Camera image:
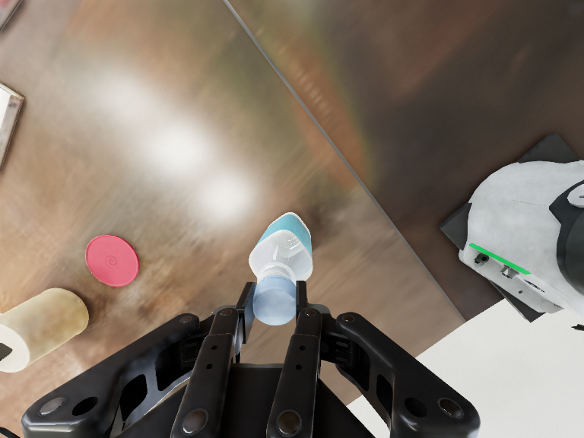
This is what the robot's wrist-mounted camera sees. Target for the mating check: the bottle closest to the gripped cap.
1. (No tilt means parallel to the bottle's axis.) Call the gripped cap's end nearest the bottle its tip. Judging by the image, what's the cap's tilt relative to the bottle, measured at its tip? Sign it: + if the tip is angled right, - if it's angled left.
-5°
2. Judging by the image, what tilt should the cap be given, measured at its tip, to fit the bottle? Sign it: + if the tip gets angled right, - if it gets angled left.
5°
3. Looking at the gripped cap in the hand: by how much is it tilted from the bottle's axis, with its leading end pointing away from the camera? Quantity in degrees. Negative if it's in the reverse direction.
-4
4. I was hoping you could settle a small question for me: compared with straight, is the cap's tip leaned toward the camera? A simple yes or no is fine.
Yes
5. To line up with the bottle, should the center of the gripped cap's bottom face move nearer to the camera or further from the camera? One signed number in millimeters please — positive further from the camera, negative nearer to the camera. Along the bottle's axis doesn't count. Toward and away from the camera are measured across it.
3.6
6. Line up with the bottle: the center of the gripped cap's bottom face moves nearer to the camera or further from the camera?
Further
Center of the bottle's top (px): (273, 291)
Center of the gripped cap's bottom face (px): (276, 293)
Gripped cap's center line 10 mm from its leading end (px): (275, 302)
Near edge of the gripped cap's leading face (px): (281, 274)
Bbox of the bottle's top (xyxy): [256, 274, 290, 306]
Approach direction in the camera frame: [0.06, -0.22, 0.97]
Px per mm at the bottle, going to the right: 1.3
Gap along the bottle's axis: 7.5 mm
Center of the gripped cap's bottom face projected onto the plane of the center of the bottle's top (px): (277, 287)
